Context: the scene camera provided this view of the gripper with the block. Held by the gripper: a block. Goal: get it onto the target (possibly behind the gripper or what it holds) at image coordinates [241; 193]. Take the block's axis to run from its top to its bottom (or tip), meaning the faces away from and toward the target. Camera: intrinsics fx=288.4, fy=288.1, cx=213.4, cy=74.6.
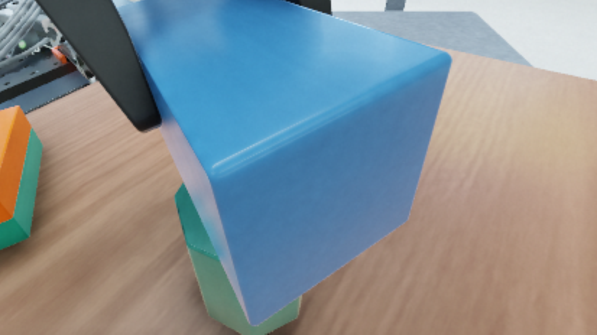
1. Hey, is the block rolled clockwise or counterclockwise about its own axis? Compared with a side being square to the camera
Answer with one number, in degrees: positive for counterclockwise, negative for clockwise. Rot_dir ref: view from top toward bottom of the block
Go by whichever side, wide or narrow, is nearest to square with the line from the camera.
21
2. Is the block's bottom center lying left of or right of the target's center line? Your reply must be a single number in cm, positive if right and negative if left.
0.0
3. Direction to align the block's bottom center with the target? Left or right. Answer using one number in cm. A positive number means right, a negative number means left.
0.0
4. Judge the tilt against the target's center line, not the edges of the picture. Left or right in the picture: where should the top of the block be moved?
Right
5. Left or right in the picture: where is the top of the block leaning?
Left
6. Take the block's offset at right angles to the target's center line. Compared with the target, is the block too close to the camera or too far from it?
Too close
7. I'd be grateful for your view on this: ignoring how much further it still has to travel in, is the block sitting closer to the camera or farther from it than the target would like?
closer
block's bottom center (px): (237, 144)
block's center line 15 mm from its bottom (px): (226, 88)
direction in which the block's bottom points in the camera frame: [0.18, 0.84, 0.51]
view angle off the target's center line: 36 degrees
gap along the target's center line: 2.1 cm
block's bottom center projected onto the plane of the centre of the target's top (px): (243, 202)
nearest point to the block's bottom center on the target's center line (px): (235, 135)
